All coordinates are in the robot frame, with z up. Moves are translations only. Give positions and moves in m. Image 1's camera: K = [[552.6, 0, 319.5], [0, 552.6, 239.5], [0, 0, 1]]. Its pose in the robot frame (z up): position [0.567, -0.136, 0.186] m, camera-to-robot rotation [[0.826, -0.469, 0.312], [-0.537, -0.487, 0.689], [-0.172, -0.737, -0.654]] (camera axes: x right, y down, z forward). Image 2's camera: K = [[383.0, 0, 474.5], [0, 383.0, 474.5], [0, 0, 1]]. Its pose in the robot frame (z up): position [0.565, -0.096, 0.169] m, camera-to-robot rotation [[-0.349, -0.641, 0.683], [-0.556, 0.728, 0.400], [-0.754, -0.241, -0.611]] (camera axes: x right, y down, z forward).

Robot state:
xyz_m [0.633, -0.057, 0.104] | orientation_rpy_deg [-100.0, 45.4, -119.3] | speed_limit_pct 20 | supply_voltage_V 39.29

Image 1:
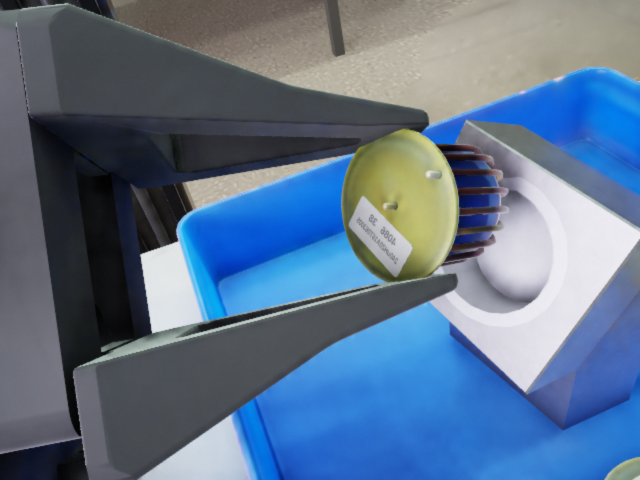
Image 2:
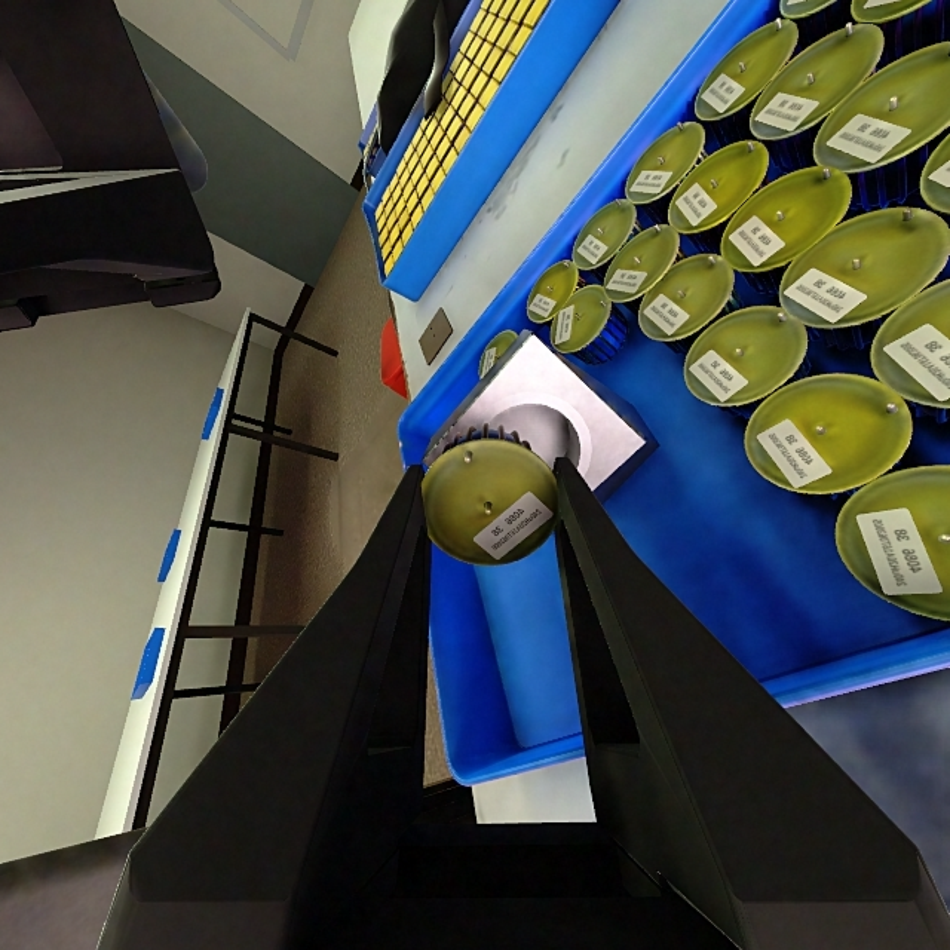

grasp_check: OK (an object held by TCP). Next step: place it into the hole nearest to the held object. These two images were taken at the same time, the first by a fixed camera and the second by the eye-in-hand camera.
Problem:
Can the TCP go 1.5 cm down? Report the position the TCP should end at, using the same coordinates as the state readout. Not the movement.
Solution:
[0.633, -0.057, 0.089]
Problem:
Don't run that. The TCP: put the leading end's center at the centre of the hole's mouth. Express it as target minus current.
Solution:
[0.002, -0.008, -0.013]
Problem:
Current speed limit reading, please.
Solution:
20%
